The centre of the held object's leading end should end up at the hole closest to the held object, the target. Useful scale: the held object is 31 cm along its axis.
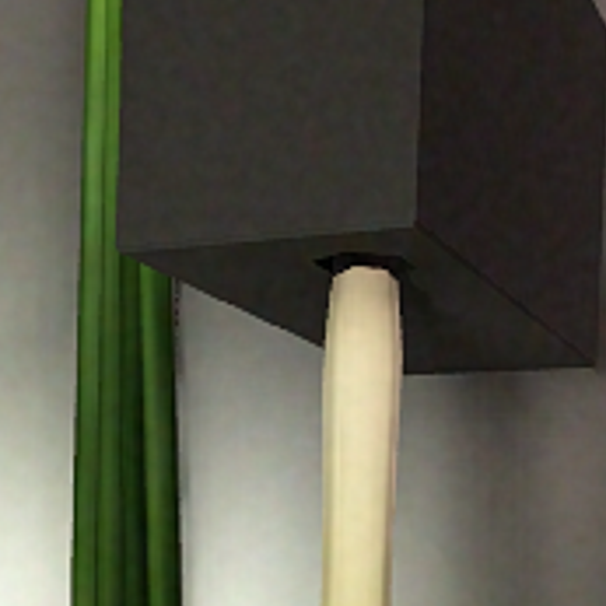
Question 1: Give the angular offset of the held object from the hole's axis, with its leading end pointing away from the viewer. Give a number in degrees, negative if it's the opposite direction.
+11
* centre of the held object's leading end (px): [365, 267]
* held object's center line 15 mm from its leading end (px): [361, 423]
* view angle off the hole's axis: 75°
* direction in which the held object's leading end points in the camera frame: [0.03, -0.99, 0.17]
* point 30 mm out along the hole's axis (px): [353, 590]
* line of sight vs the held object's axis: 64°
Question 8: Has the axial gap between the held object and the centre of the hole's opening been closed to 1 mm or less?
yes
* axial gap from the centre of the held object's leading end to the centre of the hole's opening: 0.2 mm
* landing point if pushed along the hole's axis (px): [365, 265]
